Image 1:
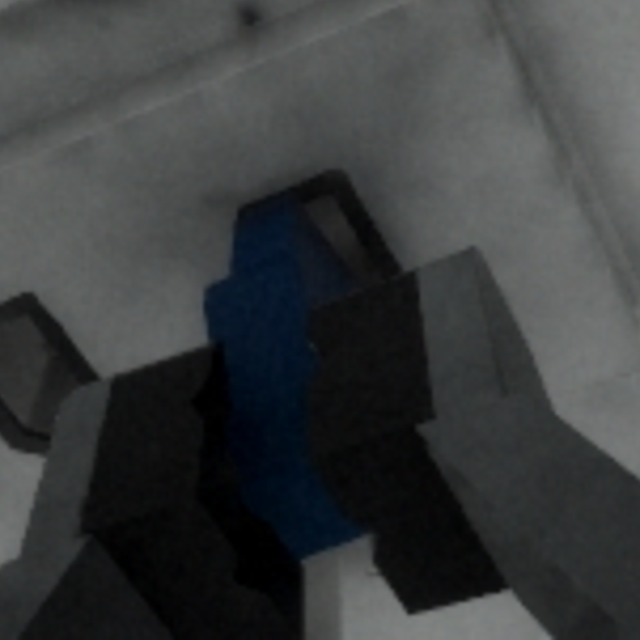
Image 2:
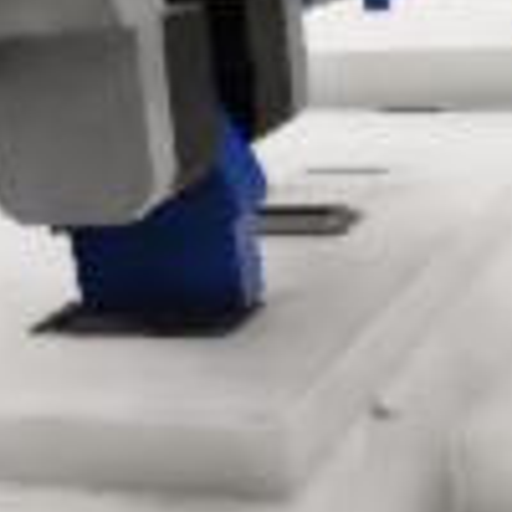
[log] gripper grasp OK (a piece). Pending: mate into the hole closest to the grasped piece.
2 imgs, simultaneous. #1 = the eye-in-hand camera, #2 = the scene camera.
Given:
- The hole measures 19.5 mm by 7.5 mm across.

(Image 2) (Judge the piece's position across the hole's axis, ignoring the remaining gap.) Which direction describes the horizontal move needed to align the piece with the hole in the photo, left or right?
Left

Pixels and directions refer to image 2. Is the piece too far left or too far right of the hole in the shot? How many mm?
Right, 3.3 mm

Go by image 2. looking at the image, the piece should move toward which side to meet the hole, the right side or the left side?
the left side
